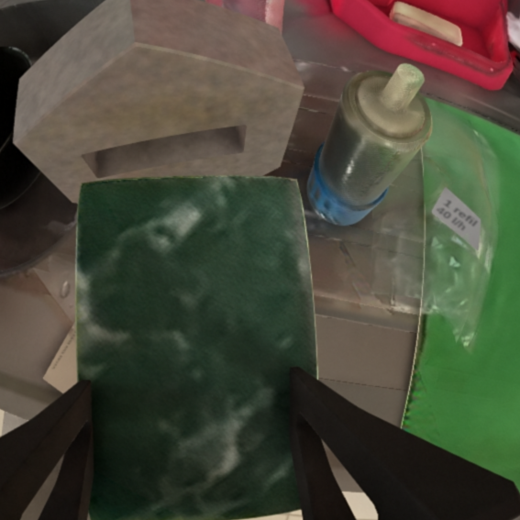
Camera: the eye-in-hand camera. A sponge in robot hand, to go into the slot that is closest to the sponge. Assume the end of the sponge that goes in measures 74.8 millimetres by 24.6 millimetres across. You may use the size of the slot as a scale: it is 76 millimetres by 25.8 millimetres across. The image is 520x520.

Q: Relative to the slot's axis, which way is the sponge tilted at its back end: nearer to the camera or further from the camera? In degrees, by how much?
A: Further, 1°
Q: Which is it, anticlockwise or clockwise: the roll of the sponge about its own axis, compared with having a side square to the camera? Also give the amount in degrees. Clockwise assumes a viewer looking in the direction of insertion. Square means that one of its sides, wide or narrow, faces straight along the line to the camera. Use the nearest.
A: Clockwise, 4°
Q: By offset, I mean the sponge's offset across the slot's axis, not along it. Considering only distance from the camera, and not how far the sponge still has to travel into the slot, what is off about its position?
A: It is too close to the camera
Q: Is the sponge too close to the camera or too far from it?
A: Too close
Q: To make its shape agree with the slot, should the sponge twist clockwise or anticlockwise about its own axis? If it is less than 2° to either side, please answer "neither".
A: Anticlockwise
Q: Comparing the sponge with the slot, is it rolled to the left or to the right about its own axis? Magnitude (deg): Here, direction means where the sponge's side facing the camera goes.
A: Right, 7°
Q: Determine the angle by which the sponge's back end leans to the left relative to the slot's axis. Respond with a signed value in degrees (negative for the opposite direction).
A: 6
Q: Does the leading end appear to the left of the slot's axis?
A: No
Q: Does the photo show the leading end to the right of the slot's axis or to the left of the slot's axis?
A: Right
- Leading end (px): (189, 188)
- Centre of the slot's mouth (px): (166, 151)
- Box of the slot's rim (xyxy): [80, 124, 246, 178]
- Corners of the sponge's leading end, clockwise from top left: (80, 179), (297, 175), (278, 200), (94, 204)
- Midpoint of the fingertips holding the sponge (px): (191, 388)
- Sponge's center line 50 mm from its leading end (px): (195, 330)
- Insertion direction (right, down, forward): [-0.14, -0.97, 0.18]
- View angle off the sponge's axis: 66°
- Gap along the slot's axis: 0.0355 m
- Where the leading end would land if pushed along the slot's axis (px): (175, 111)
